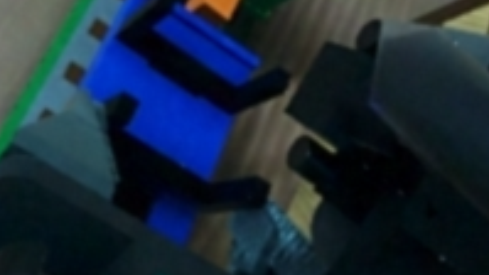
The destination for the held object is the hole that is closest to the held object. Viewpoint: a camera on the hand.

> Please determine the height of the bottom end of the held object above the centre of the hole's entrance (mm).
1.8

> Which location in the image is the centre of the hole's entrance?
[122, 193]

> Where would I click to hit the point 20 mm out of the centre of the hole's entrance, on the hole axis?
[149, 185]

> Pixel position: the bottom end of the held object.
[131, 167]

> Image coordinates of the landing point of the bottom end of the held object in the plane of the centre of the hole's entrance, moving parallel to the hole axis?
[129, 168]

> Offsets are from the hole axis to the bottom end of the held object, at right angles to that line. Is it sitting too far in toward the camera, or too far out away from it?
Too far out away from it

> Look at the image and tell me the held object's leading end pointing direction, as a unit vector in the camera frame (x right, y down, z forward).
[-0.44, 0.24, 0.87]

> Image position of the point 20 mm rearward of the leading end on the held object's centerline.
[159, 160]

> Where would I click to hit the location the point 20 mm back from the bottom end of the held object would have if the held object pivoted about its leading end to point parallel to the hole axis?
[158, 157]
